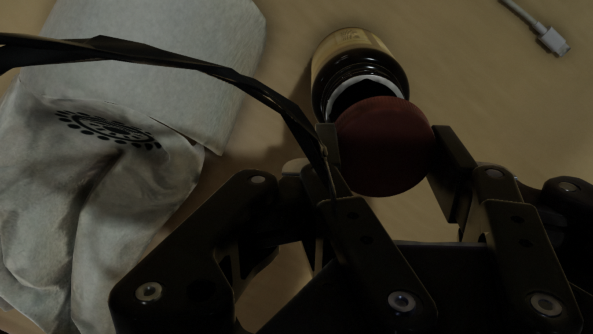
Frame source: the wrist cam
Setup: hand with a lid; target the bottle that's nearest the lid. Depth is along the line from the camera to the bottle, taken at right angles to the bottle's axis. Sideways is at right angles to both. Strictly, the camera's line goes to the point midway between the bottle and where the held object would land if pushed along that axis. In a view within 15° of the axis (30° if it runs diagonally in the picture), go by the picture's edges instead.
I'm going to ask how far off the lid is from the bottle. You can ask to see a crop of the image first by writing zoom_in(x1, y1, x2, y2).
zoom_in(270, 20, 480, 230)
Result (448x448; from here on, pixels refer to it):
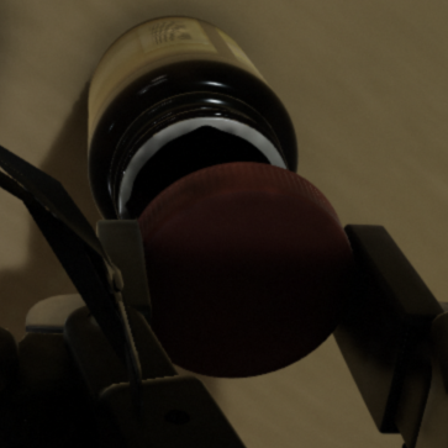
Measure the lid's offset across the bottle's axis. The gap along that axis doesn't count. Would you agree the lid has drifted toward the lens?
No
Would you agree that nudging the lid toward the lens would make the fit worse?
No
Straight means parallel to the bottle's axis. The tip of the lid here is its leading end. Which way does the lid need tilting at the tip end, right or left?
Left
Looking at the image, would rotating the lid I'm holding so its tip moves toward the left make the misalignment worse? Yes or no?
No
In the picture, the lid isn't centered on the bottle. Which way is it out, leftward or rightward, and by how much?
Rightward, 1.6 mm
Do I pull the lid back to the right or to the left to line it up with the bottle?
left
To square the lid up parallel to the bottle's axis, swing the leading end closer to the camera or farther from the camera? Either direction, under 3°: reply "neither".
Farther
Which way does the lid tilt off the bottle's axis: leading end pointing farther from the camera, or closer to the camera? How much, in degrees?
Closer, 6°
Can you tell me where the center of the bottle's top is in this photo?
[204, 202]
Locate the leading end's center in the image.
[233, 260]
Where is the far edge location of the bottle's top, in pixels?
[229, 276]
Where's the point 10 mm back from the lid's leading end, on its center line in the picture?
[240, 289]
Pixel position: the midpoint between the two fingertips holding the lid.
[231, 268]
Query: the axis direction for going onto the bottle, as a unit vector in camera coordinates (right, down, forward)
[0.03, -0.46, 0.89]
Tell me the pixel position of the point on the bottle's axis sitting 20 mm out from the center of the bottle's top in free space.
[216, 240]
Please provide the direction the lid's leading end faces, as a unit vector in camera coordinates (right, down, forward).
[0.03, -0.56, 0.83]
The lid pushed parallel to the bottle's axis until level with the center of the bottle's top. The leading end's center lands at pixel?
[221, 229]
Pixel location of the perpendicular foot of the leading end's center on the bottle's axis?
[214, 232]
